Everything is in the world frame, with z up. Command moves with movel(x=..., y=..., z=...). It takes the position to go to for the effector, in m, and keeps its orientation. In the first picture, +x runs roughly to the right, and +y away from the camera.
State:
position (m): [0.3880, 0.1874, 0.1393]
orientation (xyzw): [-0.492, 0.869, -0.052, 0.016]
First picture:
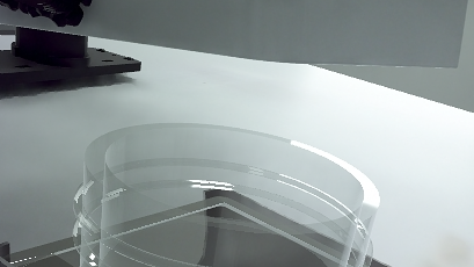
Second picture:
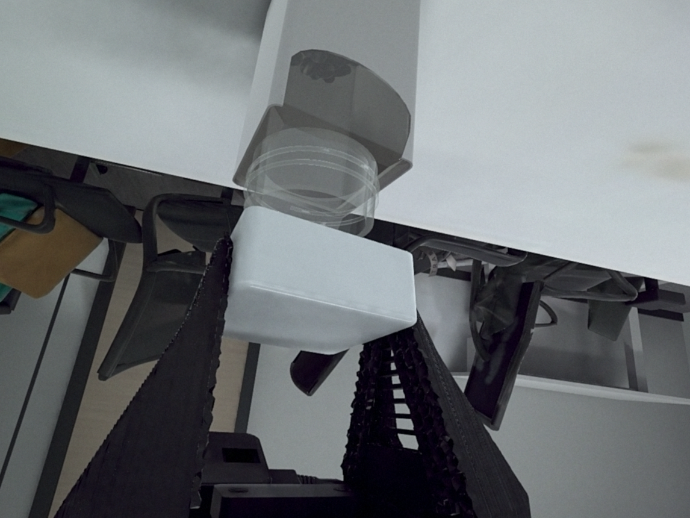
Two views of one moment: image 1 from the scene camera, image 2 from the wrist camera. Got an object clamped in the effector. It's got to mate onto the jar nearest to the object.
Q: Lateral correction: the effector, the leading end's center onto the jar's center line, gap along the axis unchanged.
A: movel(x=0.3912, y=0.1865, z=0.1393)

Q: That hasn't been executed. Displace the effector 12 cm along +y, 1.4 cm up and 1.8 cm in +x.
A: movel(x=0.4060, y=0.3074, z=0.1533)
